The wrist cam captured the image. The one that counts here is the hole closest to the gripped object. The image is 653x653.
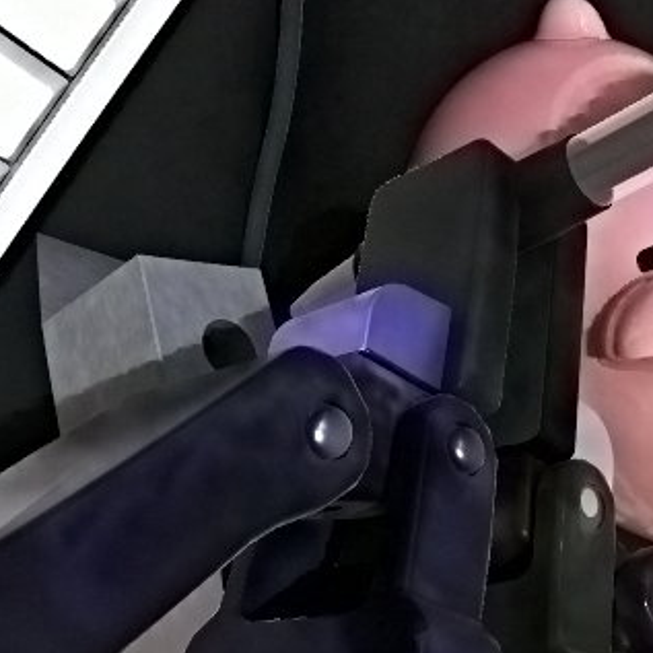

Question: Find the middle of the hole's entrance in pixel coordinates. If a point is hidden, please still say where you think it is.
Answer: (230, 350)

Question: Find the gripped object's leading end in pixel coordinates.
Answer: (298, 313)

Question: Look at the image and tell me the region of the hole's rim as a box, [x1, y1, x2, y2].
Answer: [202, 319, 256, 381]

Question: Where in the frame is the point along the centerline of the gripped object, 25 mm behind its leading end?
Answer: (418, 258)

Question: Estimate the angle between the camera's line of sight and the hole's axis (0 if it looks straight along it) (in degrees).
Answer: 45°

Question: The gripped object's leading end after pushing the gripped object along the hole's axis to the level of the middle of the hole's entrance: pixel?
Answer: (240, 347)

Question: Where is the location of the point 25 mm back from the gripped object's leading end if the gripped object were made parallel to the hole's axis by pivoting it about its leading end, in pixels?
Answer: (412, 243)

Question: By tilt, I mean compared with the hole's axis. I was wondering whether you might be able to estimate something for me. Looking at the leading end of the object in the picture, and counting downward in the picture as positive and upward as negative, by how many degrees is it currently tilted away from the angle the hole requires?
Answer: -5°

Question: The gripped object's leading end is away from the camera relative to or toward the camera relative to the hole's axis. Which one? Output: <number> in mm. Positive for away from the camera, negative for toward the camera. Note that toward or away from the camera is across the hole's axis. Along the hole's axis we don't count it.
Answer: 2

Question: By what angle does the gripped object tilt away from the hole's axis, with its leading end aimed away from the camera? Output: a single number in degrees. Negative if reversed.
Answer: 2

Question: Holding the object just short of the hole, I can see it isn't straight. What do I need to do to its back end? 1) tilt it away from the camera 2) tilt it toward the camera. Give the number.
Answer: 1
